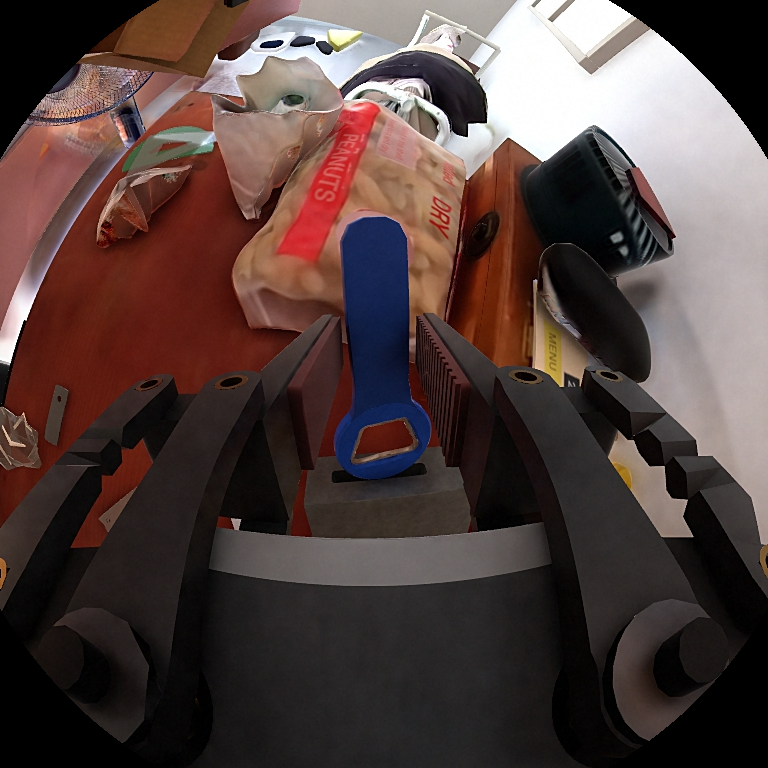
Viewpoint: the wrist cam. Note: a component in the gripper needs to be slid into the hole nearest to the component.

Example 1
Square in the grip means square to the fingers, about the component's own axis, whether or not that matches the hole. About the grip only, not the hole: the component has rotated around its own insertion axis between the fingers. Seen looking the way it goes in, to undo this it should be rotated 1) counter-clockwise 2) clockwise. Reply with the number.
2
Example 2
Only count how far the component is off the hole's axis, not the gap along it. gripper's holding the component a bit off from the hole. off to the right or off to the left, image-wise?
to the right
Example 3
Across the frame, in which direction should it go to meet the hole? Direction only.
left
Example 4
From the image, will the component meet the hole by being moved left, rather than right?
Yes
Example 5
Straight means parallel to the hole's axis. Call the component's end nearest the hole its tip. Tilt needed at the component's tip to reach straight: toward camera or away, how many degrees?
Toward, 6°
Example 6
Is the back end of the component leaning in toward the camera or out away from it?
toward
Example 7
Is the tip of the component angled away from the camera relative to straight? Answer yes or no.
yes
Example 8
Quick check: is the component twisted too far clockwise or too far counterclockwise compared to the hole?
counterclockwise
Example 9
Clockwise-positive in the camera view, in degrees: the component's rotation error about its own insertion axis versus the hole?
-11°
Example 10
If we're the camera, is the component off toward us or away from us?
toward us
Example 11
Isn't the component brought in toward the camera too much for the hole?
Yes
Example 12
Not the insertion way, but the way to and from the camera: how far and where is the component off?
2.0 mm too close to the camera
